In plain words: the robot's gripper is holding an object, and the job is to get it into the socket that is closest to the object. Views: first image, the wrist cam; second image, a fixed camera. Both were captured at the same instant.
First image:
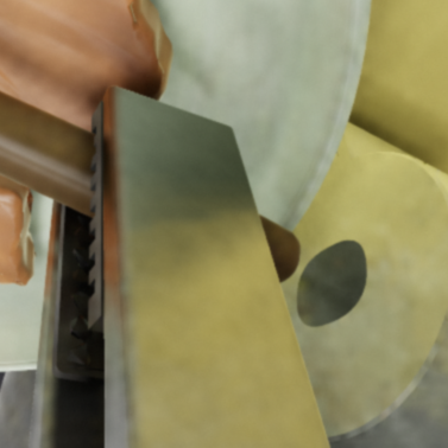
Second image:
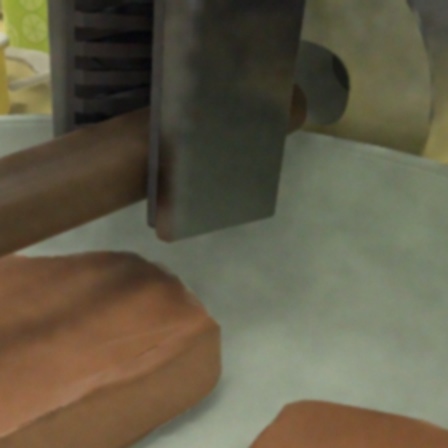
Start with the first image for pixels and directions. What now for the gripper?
Move the object 2 mm nearer to the camera. Then push it straight in.
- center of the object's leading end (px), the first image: (286, 265)
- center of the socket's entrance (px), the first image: (329, 283)
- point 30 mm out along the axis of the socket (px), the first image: (186, 220)
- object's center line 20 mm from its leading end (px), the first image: (191, 222)
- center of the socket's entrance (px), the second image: (309, 82)
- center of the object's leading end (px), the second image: (288, 99)
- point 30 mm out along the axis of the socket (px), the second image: (199, 119)
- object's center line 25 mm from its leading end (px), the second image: (190, 134)
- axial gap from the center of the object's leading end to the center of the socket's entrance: 8 mm
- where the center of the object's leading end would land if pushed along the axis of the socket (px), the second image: (315, 89)
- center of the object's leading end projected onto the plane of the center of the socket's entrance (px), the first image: (323, 281)
